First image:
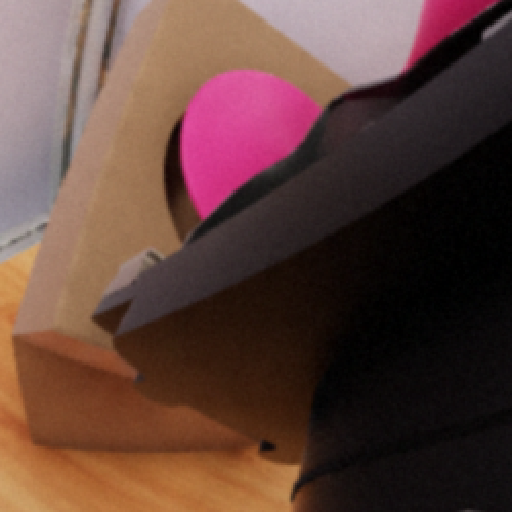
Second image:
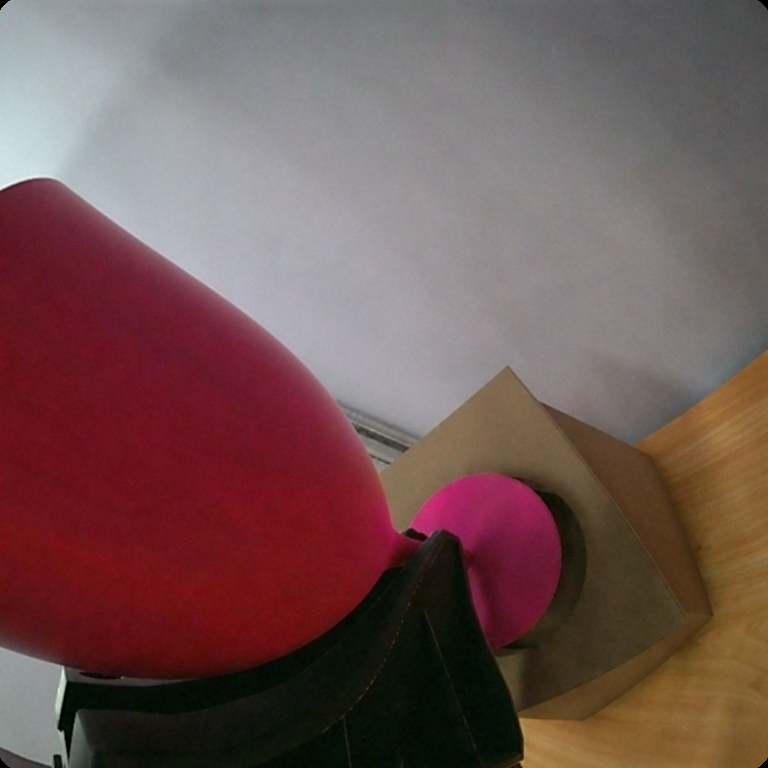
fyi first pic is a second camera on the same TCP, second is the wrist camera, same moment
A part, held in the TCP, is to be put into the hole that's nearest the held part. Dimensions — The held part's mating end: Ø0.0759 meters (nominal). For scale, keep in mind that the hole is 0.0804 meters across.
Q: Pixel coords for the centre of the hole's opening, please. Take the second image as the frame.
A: (494, 565)
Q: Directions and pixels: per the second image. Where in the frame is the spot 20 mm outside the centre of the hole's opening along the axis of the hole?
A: (471, 562)
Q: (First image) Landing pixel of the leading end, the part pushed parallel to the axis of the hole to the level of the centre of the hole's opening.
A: (262, 185)
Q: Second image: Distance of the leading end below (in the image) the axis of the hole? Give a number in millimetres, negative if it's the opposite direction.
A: -0.3
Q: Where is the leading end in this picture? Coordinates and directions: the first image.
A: (282, 174)
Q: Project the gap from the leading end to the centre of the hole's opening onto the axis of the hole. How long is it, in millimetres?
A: 10.4 mm
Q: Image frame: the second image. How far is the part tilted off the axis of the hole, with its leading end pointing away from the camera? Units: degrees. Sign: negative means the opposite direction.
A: -1
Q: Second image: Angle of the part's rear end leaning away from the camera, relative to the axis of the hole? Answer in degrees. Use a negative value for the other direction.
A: +1
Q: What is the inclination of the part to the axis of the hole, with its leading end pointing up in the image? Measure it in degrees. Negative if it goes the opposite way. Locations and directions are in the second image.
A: +1
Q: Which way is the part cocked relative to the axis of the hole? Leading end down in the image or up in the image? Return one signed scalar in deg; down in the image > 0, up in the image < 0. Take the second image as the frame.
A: -1
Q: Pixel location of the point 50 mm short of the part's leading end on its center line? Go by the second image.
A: (391, 549)
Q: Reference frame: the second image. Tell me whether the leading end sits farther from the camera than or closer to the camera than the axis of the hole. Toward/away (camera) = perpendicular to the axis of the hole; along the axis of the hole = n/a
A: Farther
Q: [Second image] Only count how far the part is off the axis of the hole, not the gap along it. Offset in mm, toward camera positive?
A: -5.0 mm
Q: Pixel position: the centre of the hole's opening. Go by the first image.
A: (269, 198)
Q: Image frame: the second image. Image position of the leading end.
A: (473, 561)
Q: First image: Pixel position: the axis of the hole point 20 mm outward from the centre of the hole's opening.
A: (311, 176)
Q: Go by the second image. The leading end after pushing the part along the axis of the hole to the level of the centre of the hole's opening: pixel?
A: (484, 563)
